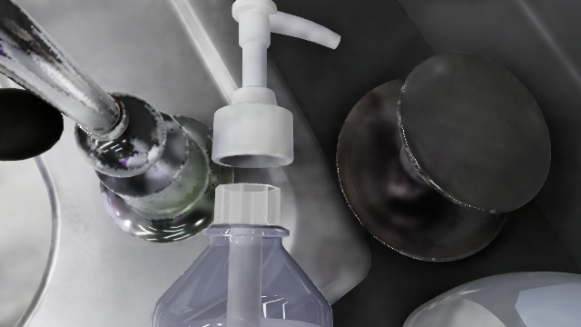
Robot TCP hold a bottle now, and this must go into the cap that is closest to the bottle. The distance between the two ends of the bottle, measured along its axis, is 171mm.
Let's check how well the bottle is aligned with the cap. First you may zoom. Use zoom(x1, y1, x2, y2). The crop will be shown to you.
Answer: zoom(110, 57, 380, 327)
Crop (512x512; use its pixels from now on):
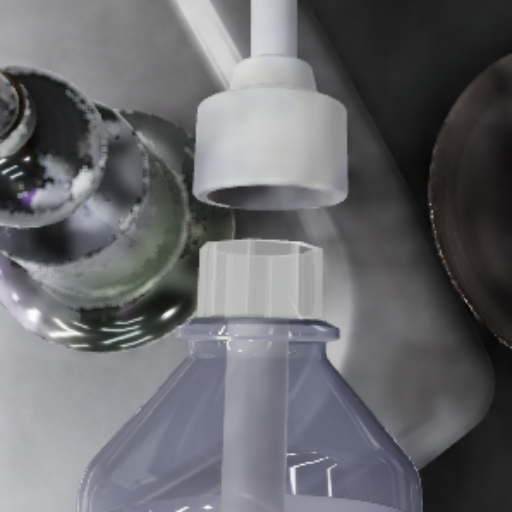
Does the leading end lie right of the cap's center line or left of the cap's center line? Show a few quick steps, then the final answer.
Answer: Leading end at (261, 248), cap at (270, 198)
Gap along the axis ≈ 8.4 mm
Pushed straight in, it lands at (262, 194)
Its miss has a component of 8.7 px left
Scale that way ≈ 6.49 px/mm
Offset = 8.7 / 6.49 = 1.3 mm
So: left
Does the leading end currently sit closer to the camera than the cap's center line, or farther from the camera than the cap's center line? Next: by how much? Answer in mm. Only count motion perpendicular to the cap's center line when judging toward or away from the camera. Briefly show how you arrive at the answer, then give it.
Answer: Leading end at (261, 248), cap at (270, 198)
Gap along the axis ≈ 8.4 mm
Pushed straight in, it lands at (262, 194)
Its miss has a component of 3.7 px closer to the camera
Scale that way ≈ 1.25 px/mm
Offset = 3.7 / 1.25 = 3.0 mm
So: closer, 3.0 mm
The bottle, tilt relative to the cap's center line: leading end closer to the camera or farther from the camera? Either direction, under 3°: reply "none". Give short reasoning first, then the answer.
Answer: Leading end at (261, 248)
30 mm back along its center line: (254, 457)
If it were straight, that would be at (256, 457)
The difference has a component of 0.6 px closer to the camera
At about 0.98 px/mm, that's 0.6 / 0.98 = 0.6 mm
Its back end leans asin(0.6 / 30) = 1° that way, so its leading end points farther from the camera
So: none
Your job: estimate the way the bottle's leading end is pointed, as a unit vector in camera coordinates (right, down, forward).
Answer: [0.01, -0.98, 0.21]
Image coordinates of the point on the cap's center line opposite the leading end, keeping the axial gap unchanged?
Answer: (269, 251)
